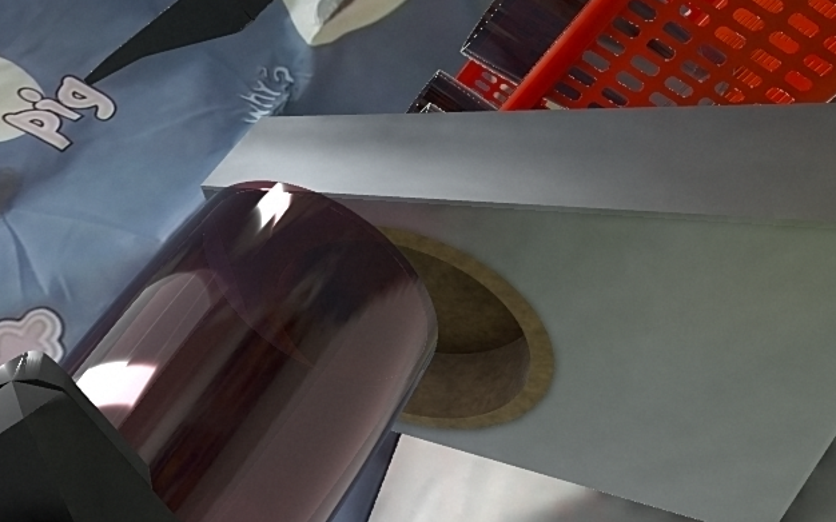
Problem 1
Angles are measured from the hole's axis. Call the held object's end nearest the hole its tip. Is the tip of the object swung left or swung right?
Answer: It's swung right.

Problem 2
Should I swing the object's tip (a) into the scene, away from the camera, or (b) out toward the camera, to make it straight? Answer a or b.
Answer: a

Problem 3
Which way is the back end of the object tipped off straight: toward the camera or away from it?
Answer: The back end is tipped away from the camera.

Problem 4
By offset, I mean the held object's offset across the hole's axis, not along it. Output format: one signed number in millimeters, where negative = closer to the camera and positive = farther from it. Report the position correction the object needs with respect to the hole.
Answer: 18

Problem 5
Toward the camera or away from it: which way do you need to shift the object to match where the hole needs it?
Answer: Away

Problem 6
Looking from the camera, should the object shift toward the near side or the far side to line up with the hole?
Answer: Far side

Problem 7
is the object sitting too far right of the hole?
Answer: no
